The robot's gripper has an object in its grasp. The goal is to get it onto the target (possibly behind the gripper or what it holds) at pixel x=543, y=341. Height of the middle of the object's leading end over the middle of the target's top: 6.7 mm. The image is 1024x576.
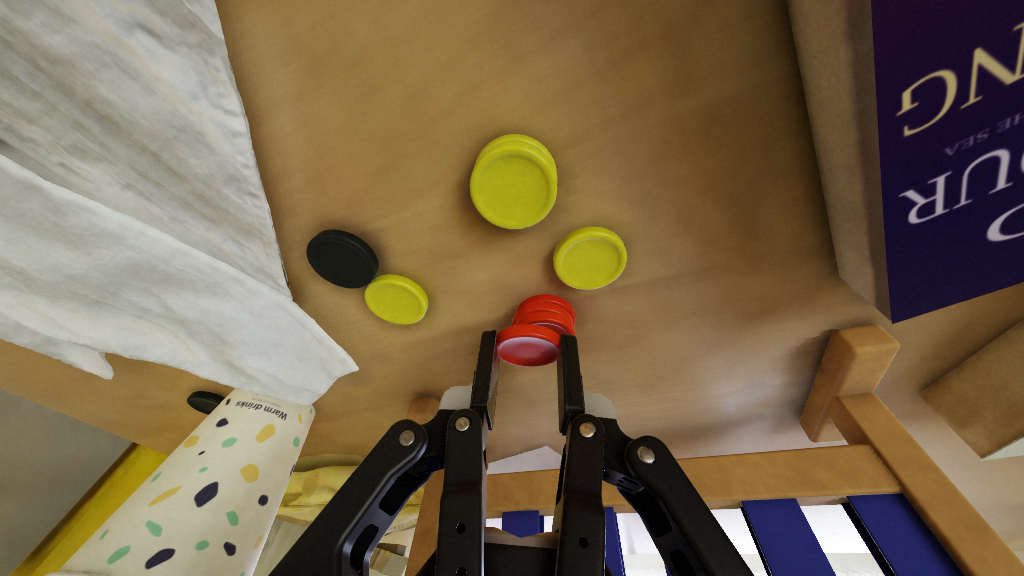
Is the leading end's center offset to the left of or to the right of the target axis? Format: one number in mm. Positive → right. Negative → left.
-7
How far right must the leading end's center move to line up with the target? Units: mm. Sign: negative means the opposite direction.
7
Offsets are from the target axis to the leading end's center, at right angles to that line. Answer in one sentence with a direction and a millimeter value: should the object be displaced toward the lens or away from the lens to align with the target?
It should be displaced 8 mm away from the lens.
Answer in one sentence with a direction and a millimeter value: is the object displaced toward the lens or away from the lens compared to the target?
It is displaced 8 mm toward the lens.
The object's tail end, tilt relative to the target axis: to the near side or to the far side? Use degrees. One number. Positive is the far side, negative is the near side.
10
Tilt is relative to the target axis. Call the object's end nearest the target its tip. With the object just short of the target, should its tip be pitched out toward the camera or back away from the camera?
Back away from the camera
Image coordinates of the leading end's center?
(528, 341)
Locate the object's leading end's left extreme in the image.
(494, 340)
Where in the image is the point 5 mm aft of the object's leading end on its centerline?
(527, 351)
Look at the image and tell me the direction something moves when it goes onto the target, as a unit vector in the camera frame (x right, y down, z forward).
[0.06, -0.66, 0.75]
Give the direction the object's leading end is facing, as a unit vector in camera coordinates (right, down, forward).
[0.07, -0.78, 0.62]
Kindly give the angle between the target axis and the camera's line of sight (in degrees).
50°
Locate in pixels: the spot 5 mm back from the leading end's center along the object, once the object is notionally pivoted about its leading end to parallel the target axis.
(528, 350)
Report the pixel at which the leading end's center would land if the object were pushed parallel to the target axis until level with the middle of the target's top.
(528, 330)
